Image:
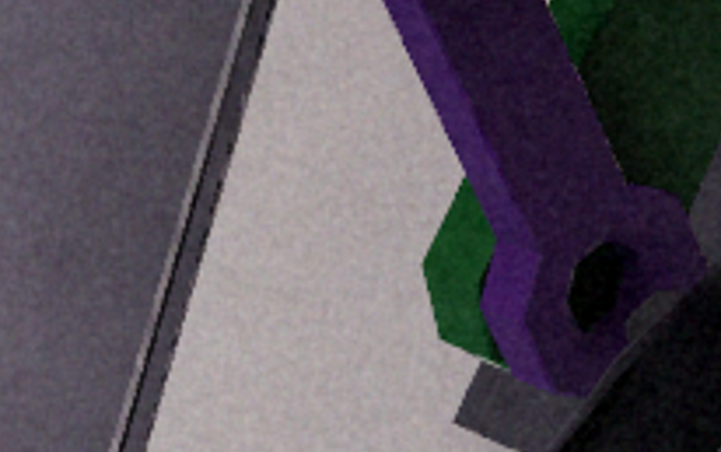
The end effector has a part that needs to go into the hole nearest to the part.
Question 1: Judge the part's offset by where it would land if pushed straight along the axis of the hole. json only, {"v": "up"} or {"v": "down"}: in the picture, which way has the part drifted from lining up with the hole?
{"v": "down"}

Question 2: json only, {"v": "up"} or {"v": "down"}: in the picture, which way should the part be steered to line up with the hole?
{"v": "up"}

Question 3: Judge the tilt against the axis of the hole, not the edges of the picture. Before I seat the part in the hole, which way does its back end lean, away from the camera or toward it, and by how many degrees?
Toward the camera, by 12.7 degrees.
